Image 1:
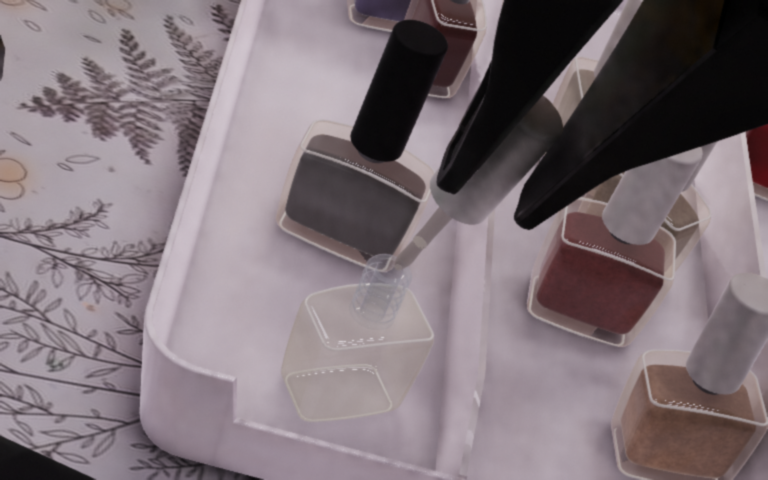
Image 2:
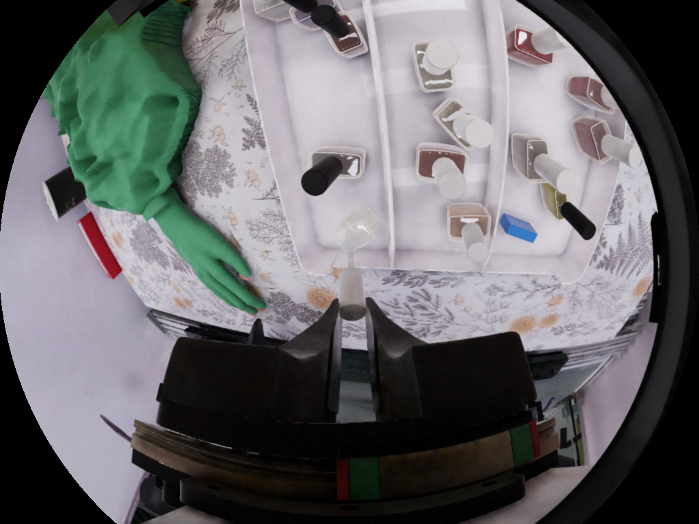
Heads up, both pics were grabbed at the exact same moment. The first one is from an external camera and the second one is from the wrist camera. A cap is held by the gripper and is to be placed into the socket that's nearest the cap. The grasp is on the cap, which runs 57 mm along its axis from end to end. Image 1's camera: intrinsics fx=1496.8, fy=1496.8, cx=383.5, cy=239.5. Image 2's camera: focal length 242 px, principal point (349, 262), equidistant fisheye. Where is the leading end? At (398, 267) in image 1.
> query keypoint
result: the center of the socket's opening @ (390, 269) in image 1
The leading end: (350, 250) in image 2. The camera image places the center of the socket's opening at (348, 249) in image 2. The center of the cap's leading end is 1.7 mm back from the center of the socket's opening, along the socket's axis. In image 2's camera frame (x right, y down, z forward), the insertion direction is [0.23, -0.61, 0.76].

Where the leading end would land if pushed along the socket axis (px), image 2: (351, 249)
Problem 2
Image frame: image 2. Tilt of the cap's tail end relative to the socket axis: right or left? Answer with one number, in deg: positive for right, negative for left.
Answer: 13.4
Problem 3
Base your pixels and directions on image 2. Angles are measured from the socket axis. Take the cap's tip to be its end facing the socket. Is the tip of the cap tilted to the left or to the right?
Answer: The tip is tilted to the left.
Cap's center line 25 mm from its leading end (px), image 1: (454, 203)
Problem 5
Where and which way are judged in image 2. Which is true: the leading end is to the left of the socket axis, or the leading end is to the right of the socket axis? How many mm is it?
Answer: 1.6 mm right
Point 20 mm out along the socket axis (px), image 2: (342, 265)
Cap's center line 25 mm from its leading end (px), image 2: (351, 274)
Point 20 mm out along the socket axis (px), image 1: (415, 208)
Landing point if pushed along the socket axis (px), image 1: (396, 272)
